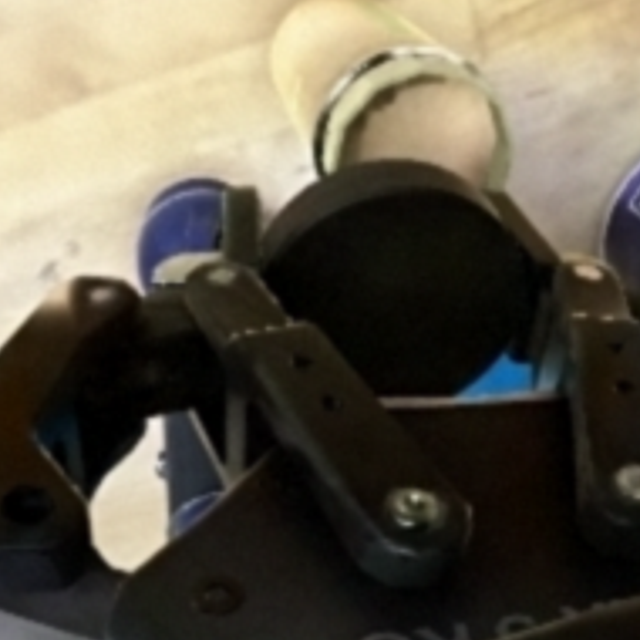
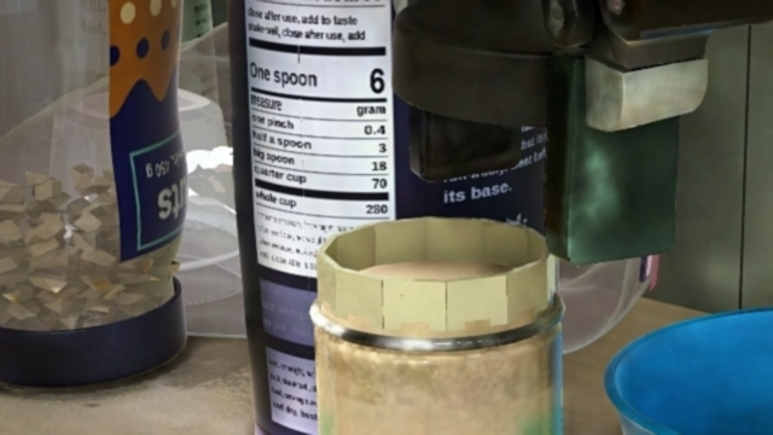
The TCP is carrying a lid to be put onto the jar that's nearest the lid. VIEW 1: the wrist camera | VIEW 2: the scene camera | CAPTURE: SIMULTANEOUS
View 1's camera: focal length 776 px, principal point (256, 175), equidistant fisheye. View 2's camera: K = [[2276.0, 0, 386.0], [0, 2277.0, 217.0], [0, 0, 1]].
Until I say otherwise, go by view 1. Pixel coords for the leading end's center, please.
(382, 278)
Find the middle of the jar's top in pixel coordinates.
(425, 160)
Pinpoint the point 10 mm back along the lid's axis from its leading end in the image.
(391, 306)
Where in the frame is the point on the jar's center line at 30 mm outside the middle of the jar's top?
(470, 219)
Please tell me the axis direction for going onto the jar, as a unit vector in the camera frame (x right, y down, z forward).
[-0.10, -0.39, 0.92]
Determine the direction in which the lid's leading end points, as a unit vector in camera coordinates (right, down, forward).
[-0.02, -0.40, 0.92]
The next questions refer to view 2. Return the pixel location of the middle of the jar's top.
(435, 247)
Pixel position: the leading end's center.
(532, 91)
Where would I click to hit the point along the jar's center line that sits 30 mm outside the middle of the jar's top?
(433, 89)
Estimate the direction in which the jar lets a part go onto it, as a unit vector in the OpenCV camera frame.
[0.02, 0.96, 0.26]
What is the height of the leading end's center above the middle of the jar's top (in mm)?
31.5 mm
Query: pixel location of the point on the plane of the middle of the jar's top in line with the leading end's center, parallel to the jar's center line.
(532, 261)
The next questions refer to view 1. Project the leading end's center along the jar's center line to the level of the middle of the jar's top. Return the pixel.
(349, 207)
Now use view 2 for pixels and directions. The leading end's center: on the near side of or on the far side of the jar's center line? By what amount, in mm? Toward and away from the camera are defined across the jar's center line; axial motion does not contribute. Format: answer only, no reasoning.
Near side, 9.5 mm
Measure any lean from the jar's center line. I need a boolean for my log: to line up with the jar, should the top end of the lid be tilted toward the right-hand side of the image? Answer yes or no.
no
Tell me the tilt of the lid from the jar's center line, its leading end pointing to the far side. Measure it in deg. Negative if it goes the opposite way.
3
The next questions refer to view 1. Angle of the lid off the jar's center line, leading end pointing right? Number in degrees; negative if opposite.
4
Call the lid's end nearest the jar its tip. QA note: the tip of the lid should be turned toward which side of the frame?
Left
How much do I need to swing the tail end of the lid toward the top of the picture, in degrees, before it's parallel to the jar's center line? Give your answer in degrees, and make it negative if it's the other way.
1
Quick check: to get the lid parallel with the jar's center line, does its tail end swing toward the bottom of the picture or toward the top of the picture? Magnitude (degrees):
Up, 1°
